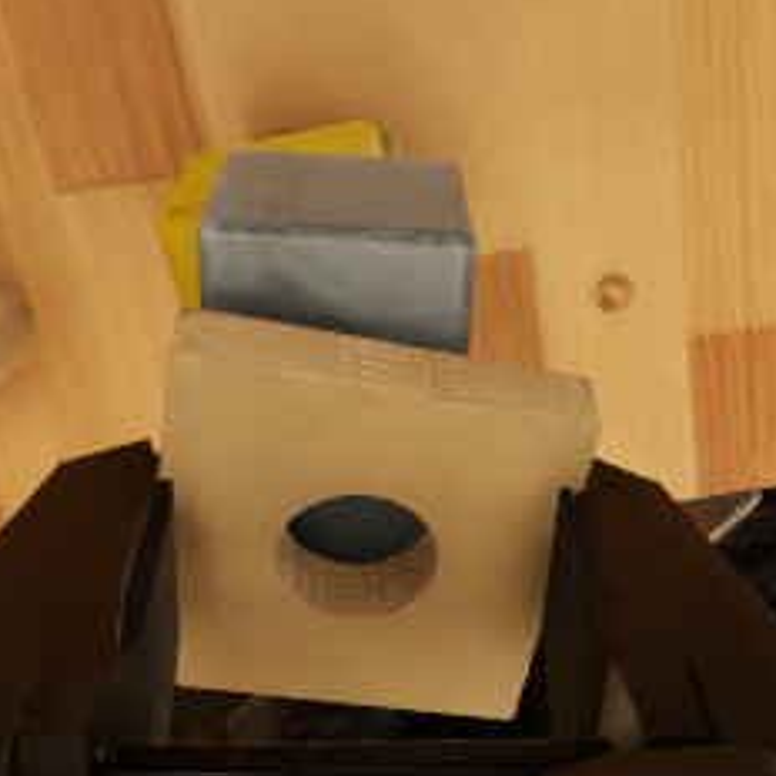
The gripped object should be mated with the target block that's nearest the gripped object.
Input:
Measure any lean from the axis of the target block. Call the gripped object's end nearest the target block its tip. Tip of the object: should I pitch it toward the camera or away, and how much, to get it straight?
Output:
Away, 7.0°
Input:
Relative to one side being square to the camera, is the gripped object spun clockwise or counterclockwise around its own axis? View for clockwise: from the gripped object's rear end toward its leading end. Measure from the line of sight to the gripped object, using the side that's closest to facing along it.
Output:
Clockwise
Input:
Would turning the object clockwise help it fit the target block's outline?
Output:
No.
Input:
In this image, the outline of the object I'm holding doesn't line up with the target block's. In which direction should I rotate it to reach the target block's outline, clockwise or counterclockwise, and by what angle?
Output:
Counterclockwise, 7.0°.
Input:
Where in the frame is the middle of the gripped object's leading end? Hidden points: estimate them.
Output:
(361, 504)
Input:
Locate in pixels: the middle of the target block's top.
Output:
(334, 479)
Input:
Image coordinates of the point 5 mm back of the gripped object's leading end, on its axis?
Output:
(360, 533)
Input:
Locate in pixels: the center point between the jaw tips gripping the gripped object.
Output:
(364, 533)
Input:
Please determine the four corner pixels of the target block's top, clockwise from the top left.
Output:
(194, 221), (481, 235), (447, 688), (208, 688)
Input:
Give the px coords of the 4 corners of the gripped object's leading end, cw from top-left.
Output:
(179, 306), (594, 364), (506, 663), (150, 631)
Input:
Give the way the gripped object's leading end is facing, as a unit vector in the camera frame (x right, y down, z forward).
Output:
[-0.10, -0.56, 0.82]
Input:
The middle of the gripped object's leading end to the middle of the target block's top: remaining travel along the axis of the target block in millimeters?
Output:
5 mm
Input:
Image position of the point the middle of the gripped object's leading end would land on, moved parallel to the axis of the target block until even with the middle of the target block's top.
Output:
(361, 480)
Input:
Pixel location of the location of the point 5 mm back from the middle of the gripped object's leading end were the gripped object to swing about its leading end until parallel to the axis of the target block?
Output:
(360, 528)
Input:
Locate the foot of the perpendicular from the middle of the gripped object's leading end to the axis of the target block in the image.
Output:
(333, 504)
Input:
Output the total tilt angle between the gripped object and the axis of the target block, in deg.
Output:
7.0
